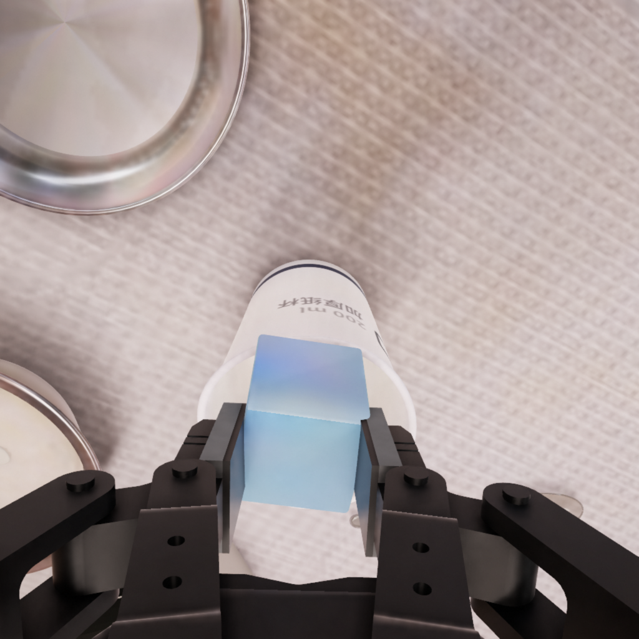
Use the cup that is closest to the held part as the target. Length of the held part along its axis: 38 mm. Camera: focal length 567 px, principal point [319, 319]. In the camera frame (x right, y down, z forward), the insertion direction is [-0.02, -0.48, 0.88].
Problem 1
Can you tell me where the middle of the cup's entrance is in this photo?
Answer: [306, 430]

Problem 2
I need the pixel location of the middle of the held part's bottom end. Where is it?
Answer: [303, 381]

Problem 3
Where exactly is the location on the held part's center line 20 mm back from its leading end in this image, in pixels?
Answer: [301, 421]

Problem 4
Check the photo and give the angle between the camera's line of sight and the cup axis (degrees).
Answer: 39.7

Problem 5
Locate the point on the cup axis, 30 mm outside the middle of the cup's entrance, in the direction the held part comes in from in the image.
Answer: [306, 496]

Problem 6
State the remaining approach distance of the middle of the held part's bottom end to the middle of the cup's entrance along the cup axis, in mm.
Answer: 3.3 mm

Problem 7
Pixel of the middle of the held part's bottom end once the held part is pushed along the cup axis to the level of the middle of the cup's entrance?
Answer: [303, 376]

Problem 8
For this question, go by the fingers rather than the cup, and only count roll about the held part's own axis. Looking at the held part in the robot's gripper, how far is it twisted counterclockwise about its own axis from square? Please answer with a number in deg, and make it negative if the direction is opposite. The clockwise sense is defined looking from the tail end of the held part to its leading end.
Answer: -7.2

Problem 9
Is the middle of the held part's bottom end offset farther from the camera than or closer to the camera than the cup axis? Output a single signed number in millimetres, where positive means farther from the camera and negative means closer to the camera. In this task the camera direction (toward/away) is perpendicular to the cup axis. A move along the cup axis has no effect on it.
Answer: -22.9

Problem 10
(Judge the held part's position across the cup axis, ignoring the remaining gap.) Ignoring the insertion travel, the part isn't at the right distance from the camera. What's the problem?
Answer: It's too close to the camera.

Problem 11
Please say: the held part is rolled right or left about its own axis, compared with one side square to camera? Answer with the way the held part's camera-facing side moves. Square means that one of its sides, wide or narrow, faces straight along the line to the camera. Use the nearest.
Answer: right
